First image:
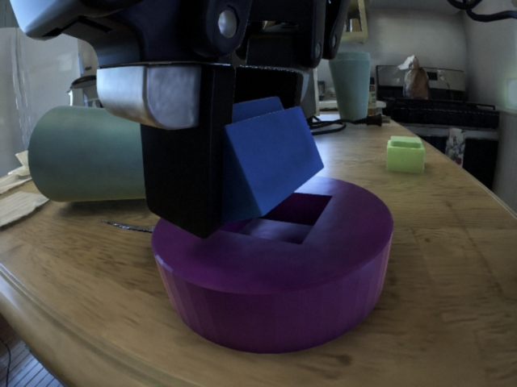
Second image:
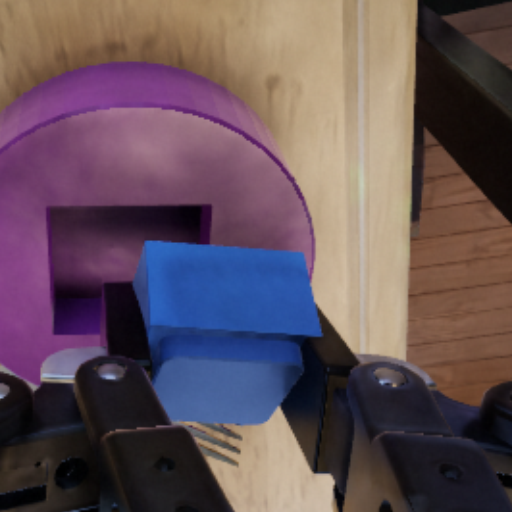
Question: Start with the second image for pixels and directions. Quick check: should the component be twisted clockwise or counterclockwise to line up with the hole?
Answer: counterclockwise

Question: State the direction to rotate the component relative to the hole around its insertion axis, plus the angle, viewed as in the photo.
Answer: counterclockwise, 8°

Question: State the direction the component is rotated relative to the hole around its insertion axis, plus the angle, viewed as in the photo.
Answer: clockwise, 8°

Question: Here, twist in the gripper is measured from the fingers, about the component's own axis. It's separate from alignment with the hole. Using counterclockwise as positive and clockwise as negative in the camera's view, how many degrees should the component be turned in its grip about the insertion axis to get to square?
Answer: +5°

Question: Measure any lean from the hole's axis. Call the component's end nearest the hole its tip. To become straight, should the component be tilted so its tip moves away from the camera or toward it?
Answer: It should be tilted so its tip moves away from the camera.

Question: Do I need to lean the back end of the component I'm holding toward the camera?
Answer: Yes.

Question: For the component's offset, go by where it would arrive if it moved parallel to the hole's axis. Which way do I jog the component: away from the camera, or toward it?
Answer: away

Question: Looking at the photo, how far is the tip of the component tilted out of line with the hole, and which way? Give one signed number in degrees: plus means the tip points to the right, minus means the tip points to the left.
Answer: 3°

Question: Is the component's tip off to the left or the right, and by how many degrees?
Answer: The right, 3°

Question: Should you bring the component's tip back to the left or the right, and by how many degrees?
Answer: The left, 3°

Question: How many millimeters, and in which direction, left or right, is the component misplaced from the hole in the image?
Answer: 16 mm, right
